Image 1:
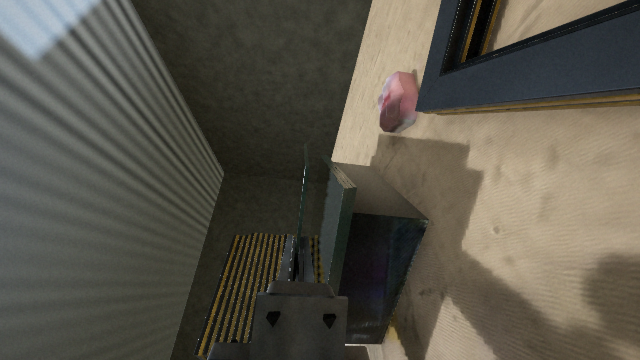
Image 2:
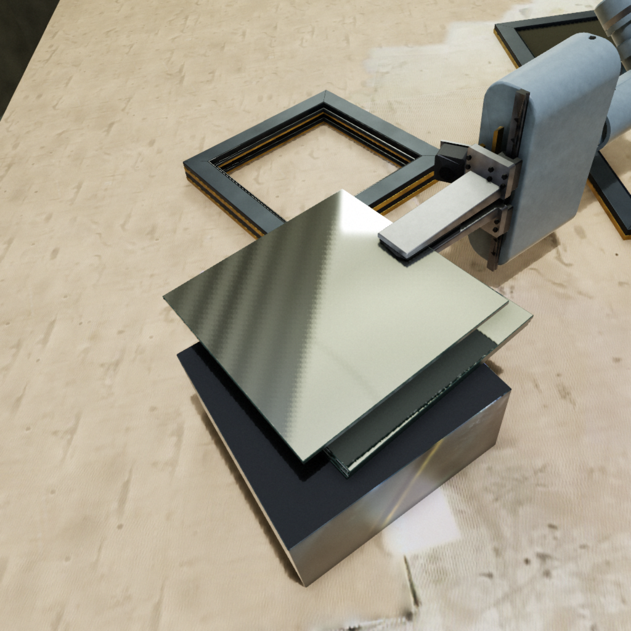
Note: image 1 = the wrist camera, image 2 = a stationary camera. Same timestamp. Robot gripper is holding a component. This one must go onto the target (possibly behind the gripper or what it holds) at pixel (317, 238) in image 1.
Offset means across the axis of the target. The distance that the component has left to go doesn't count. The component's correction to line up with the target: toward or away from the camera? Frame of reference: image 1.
Toward

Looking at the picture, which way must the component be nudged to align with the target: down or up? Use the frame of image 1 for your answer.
Down
